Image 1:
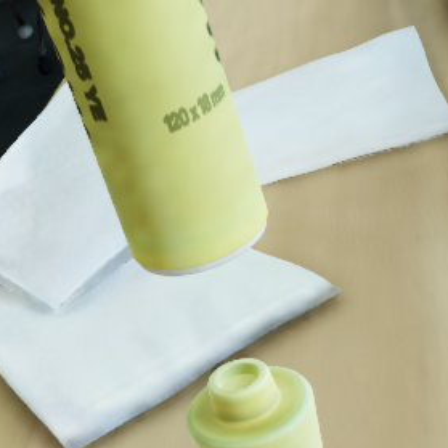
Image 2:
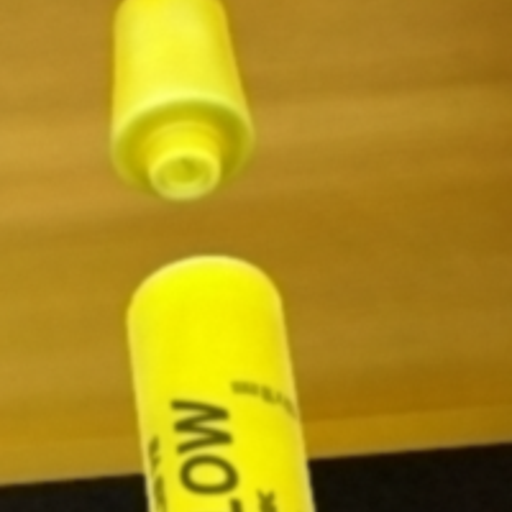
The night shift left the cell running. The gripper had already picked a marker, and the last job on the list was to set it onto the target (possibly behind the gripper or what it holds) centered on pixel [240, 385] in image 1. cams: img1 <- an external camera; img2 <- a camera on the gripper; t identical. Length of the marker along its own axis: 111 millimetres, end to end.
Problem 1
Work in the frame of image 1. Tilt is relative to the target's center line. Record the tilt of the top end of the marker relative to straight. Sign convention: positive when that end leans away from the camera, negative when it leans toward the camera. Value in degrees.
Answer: -1.8°
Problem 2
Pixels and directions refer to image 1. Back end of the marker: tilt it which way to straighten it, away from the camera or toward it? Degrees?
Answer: Away from the camera, 1.8°
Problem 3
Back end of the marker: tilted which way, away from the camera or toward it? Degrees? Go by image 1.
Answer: Toward the camera, 1.8°
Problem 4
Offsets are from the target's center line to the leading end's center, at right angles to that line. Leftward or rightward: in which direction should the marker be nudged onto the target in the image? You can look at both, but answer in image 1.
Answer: Leftward
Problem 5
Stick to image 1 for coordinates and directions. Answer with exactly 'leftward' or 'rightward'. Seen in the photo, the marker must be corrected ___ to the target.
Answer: leftward
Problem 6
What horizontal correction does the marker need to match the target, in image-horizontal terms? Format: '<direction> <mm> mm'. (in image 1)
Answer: left 1.5 mm
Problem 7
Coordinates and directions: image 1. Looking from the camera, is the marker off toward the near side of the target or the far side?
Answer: Near side
